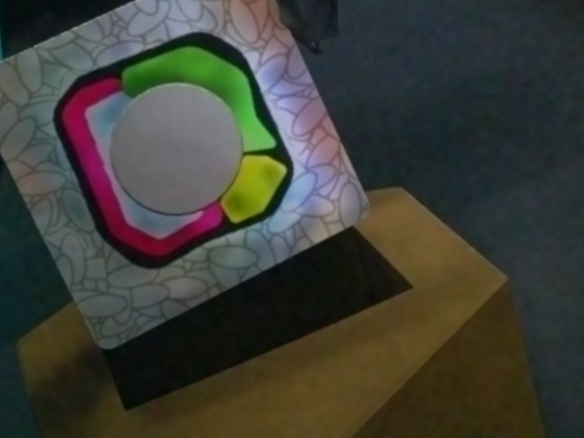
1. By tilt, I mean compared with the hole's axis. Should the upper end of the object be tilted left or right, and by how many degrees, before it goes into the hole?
Right, 8 degrees

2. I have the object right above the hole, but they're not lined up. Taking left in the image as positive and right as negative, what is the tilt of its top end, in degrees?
8°

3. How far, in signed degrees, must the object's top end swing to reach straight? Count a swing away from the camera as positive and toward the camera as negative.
-14°

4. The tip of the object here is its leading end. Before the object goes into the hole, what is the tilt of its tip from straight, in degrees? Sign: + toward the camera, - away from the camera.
+14°

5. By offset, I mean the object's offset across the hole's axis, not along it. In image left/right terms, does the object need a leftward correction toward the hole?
No

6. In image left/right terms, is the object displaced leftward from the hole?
Yes
